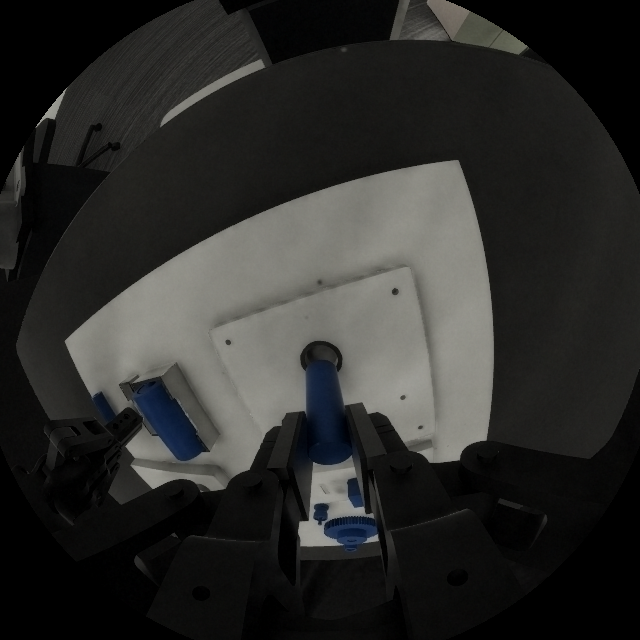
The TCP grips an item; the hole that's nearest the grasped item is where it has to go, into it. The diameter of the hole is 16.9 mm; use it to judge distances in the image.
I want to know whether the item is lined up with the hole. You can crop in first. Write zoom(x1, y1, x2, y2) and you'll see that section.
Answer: zoom(230, 300, 400, 470)
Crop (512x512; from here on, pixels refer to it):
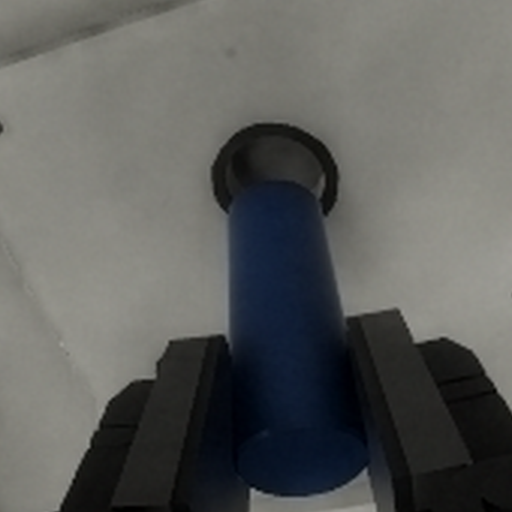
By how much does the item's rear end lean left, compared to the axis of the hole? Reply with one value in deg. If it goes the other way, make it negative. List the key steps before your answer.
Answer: Leading end at [274, 217]
30 mm back along its center line: [289, 347]
If it were straight, that would be at [258, 330]
The difference has a component of 33.9 px right
At about 7.5 px/mm, that's 33.9 / 7.5 = 4.5 mm
Its rear end leans asin(4.5 / 30) = 9° that way, so its leading end points left
=> -9
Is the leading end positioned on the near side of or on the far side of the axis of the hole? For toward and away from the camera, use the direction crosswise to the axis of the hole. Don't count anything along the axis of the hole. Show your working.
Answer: Leading end at [274, 217], hole at [274, 181]
Gap along the axis ≈ 4.3 mm
Pushed straight in, it lands at [276, 205]
Its miss has a component of 22.9 px to the far side
Scale that way ≈ 5.05 px/mm
Offset = 22.9 / 5.05 = 4.5 mm
=> far side
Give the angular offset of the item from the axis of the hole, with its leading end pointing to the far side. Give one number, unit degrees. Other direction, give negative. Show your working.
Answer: If it were straight, the item would be seen about 31° from end-on
It's seen about 37° from end-on
Its rear end leans 37 - 31 = 6° to the far side, so its leading end points to the near side
=> -6
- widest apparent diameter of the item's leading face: 96 px
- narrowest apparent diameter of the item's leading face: 76 px
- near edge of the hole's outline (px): [280, 136]
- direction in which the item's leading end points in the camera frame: [-0.06, -0.41, 0.91]
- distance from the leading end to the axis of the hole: 4.6 mm
